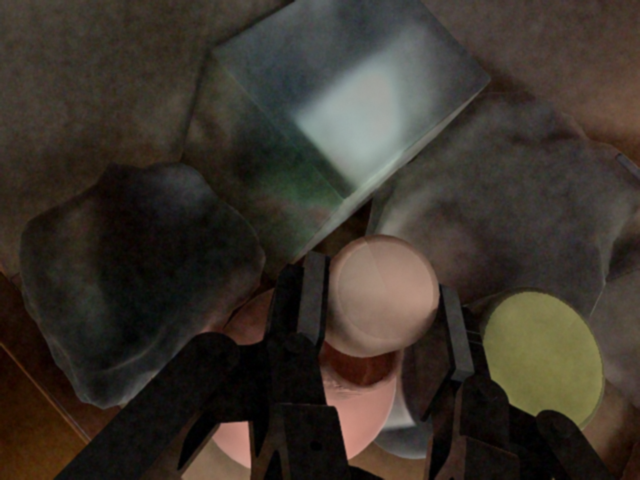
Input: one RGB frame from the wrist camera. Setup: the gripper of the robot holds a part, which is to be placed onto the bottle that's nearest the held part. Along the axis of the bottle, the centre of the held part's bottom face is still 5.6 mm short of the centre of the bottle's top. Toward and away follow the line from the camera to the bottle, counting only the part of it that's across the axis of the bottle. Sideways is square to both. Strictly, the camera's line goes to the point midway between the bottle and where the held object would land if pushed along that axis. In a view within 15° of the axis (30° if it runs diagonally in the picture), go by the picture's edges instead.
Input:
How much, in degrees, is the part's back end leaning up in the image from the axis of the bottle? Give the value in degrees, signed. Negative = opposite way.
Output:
-1
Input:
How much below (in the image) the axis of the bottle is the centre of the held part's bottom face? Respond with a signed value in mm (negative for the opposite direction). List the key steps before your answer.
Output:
Leading end at (361, 304), bottle at (361, 344)
Gap along the axis ≈ 5.6 mm
Pushed straight on, it lands at (355, 308)
Its miss has a component of 34.2 px up in the image
Scale that way ≈ 3.1 px/mm
Offset = 34.2 / 3.1 = 11.0 mm
Answer: -11.0
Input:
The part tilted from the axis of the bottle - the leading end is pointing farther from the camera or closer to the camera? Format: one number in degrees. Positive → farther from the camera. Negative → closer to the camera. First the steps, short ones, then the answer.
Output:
If it were straight, the part would be seen about 27° from end-on
It's seen about 17° from end-on
Its back end leans 27 - 17 = 10° closer to the camera, so its leading end points farther from the camera
Answer: +10
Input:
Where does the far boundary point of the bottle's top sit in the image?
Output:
(396, 323)
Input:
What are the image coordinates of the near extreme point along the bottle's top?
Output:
(324, 367)
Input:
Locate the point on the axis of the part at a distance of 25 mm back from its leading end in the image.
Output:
(383, 291)
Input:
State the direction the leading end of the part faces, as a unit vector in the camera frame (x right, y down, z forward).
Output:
[-0.18, 0.24, 0.95]
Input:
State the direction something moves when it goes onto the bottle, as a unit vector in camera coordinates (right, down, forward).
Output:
[-0.31, 0.34, 0.89]
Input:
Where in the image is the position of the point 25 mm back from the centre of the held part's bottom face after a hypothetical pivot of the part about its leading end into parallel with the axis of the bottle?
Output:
(394, 282)
